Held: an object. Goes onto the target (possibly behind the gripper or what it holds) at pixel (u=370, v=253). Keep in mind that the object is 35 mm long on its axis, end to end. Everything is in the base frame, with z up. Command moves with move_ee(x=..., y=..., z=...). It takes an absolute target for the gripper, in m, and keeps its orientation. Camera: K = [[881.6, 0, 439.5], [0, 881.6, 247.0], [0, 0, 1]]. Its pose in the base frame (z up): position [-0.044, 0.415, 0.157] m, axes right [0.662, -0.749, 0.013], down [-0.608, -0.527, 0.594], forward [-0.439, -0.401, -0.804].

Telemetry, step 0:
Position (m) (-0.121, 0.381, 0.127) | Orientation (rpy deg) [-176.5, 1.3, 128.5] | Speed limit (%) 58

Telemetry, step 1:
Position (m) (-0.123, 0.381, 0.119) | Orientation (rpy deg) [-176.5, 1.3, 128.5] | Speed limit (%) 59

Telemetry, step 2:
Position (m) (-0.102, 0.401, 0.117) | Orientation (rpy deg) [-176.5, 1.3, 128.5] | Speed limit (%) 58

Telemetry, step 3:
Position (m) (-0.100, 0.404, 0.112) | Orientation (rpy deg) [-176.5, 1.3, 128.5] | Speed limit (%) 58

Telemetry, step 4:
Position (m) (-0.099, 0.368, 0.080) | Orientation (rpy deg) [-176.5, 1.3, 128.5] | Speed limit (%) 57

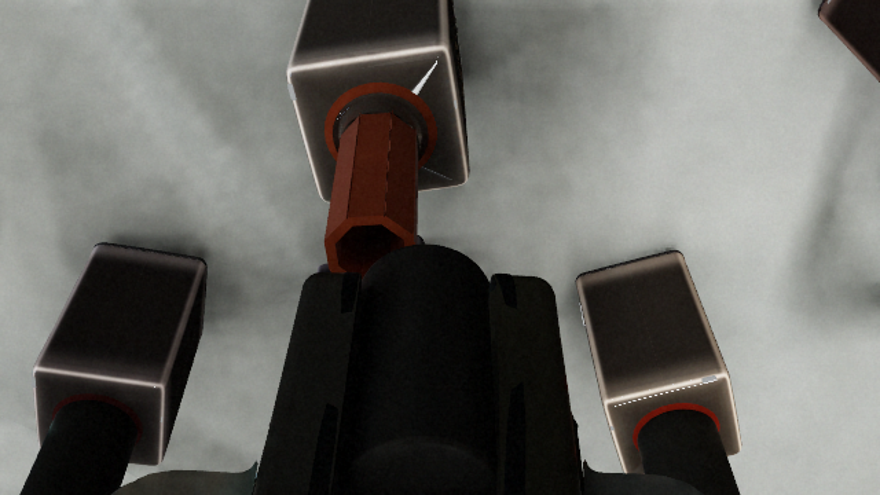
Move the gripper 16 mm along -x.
move_ee(x=-0.115, y=0.368, z=0.080)

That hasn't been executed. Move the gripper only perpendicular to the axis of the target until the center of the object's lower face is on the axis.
move_ee(x=-0.104, y=0.374, z=0.080)
